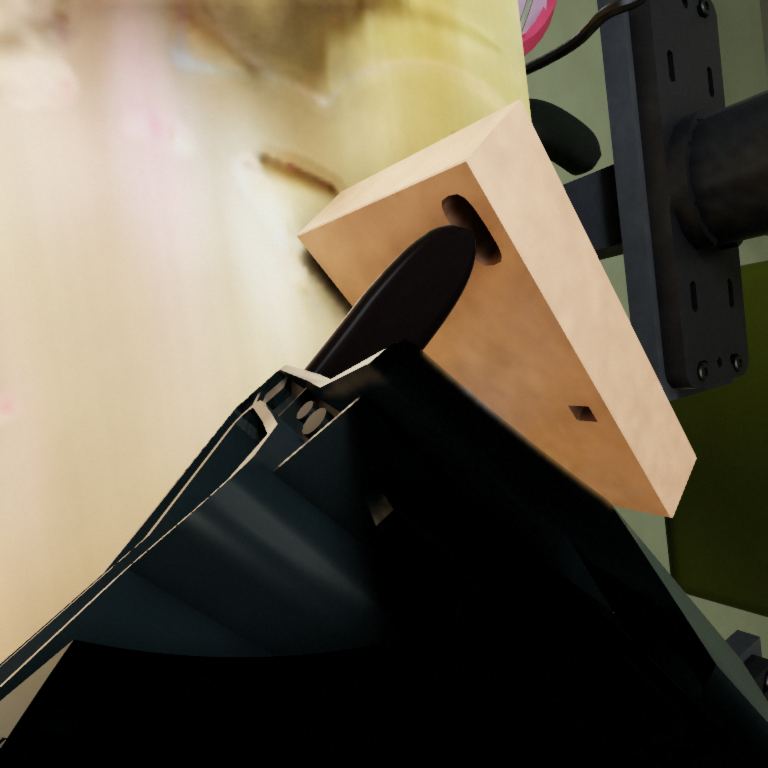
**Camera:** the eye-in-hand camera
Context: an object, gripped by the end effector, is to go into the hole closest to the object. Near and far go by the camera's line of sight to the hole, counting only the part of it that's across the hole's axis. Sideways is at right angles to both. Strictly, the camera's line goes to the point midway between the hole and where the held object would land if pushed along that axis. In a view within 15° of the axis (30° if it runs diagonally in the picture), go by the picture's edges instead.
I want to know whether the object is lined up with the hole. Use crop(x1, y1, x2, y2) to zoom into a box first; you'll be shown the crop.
crop(290, 90, 670, 470)
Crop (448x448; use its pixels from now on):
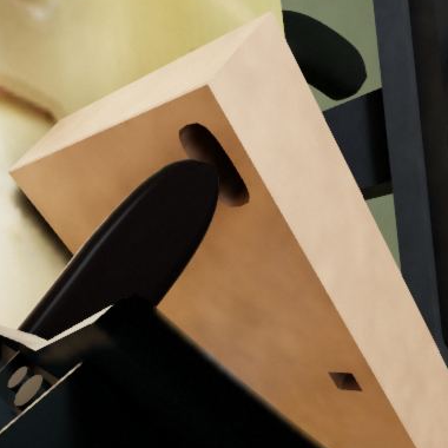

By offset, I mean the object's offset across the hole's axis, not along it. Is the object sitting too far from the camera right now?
No

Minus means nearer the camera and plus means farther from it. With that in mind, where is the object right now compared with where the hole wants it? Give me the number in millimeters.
-5.5 mm

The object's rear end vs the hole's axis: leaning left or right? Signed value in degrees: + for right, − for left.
-1

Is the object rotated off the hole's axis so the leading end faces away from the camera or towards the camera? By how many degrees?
Towards, 9°

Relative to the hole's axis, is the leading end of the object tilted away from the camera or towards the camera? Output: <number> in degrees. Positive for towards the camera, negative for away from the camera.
9
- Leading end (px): (207, 169)
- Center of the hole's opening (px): (214, 167)
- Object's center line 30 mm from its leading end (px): (98, 299)
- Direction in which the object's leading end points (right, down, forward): [0.61, -0.75, 0.26]
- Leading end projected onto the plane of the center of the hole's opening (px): (225, 146)
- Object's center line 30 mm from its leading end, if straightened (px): (107, 291)
